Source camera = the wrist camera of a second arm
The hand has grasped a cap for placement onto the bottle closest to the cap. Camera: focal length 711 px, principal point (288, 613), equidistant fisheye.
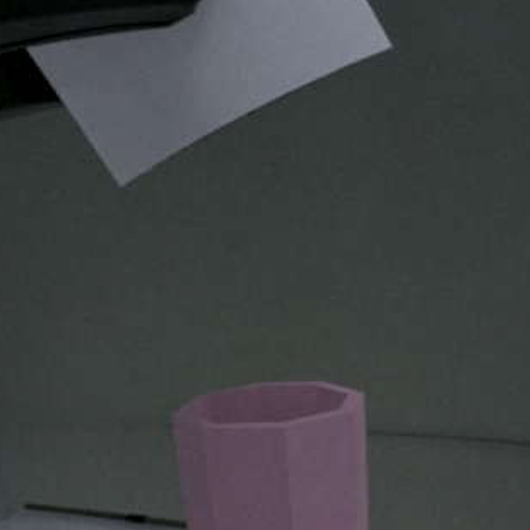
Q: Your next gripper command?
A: Tilt the cap's rear end 24.2° right and 9.3° away from the camera, pivoting on its bottom. Move the cap 0.9 mm left and 8.5 mm away from the camera. Then push it straight on.
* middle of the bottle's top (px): (267, 401)
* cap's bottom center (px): (253, 111)
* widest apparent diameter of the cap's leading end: 305 px
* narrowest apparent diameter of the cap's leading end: 8 px
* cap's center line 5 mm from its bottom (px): (221, 59)
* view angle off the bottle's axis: 76.5°
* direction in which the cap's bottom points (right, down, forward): [0.47, 0.66, 0.58]
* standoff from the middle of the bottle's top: 26.3 mm
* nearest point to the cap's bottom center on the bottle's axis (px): (242, 127)
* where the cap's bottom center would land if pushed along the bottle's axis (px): (280, 424)
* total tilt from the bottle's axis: 25.8°
